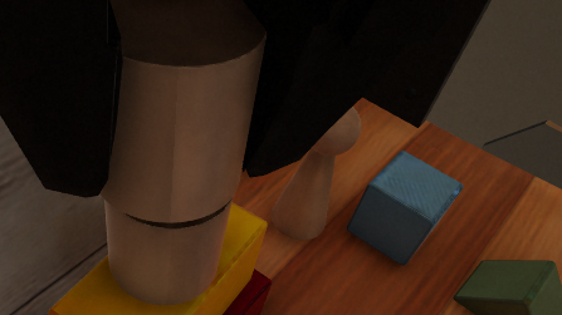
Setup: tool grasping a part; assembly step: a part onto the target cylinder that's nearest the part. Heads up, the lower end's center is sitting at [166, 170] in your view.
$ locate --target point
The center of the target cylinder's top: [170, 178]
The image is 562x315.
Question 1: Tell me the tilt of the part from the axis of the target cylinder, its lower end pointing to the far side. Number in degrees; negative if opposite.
-3

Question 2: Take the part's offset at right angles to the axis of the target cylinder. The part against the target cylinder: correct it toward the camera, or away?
away

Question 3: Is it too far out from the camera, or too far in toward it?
Too far in toward the camera, 7.3 mm.

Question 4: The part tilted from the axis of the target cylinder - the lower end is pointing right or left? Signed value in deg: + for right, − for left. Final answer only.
1
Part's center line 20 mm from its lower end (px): [170, 77]
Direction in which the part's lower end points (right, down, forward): [-0.08, 0.63, 0.77]
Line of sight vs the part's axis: 50 deg
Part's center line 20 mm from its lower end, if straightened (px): [172, 81]
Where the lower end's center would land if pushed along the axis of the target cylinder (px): [164, 202]
